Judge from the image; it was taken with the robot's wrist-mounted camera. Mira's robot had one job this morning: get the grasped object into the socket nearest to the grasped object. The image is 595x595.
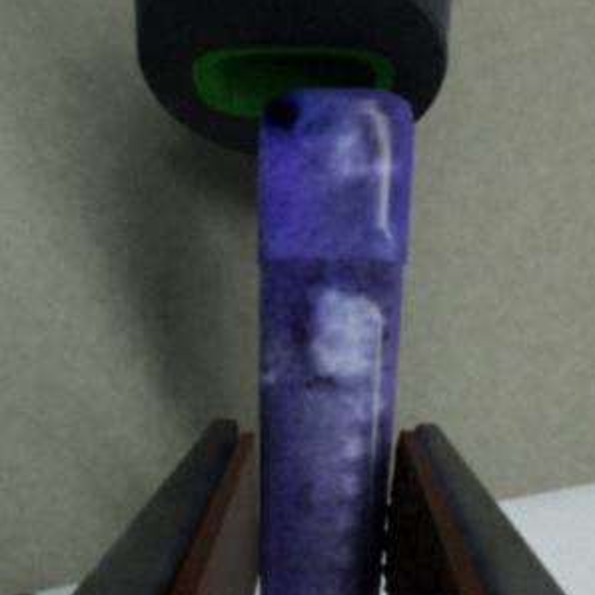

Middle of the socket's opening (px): (293, 85)
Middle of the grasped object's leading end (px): (337, 104)
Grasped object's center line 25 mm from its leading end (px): (329, 312)
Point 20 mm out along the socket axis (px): (290, 250)
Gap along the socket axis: 3 mm
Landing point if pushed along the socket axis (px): (338, 77)
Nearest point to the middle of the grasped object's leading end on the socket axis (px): (292, 112)
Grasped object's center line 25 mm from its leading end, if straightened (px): (330, 309)
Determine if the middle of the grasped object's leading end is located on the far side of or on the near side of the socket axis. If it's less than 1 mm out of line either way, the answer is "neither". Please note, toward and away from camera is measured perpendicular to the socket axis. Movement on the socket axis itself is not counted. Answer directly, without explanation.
Near side
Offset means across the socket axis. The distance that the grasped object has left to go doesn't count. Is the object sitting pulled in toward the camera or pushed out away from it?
Pulled in toward the camera, 2 mm.
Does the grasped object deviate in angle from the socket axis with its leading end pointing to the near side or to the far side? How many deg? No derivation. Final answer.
5° to the near side
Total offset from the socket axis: 6 mm
